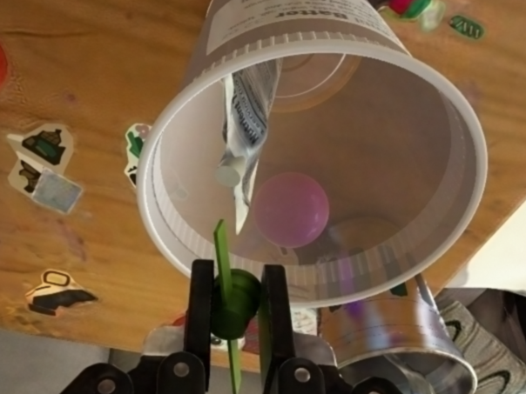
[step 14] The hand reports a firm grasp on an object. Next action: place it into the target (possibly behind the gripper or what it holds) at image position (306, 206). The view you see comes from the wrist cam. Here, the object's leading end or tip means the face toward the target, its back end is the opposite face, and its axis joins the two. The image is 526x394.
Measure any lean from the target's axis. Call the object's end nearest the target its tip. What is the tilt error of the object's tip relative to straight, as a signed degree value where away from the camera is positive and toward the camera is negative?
+17°
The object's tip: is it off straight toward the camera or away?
Away, by 17°.
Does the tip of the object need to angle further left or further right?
Further left
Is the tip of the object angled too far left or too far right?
Too far right
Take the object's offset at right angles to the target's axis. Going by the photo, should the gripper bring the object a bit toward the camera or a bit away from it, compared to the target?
A bit toward the camera, 19.3 mm.
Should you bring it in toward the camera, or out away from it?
In toward the camera
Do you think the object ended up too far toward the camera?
No
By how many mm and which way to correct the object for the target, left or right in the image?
25.3 mm right
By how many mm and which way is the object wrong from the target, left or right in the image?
25.3 mm left
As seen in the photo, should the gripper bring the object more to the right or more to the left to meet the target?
It should bring it more to the right.
